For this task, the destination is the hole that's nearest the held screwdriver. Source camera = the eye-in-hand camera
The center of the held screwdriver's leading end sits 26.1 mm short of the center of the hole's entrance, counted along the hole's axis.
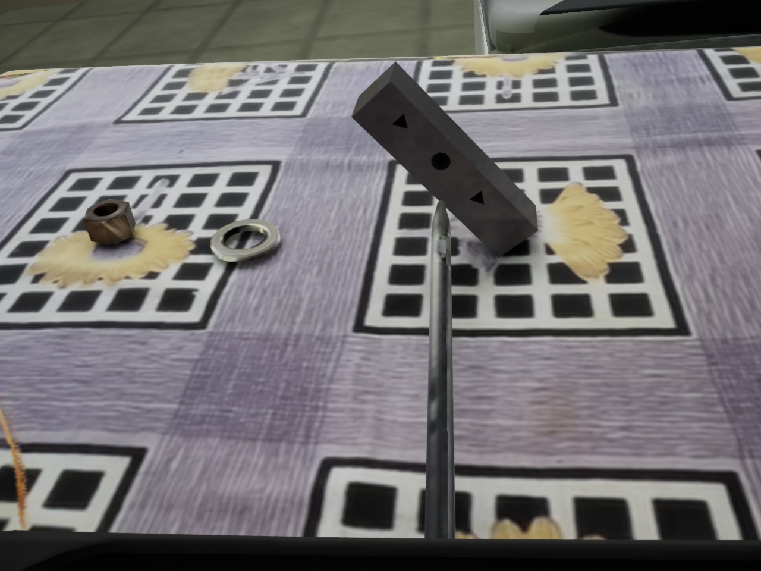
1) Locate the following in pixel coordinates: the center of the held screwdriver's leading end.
(441, 203)
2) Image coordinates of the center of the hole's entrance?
(440, 161)
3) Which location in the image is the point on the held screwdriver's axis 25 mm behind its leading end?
(439, 243)
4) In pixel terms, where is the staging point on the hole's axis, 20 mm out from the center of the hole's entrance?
(437, 188)
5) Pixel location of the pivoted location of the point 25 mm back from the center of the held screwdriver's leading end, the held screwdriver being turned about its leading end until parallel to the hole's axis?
(436, 243)
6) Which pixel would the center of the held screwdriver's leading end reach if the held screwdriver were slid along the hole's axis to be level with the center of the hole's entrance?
(444, 167)
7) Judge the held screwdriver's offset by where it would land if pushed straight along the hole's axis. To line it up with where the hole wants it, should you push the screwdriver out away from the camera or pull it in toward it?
Pull in
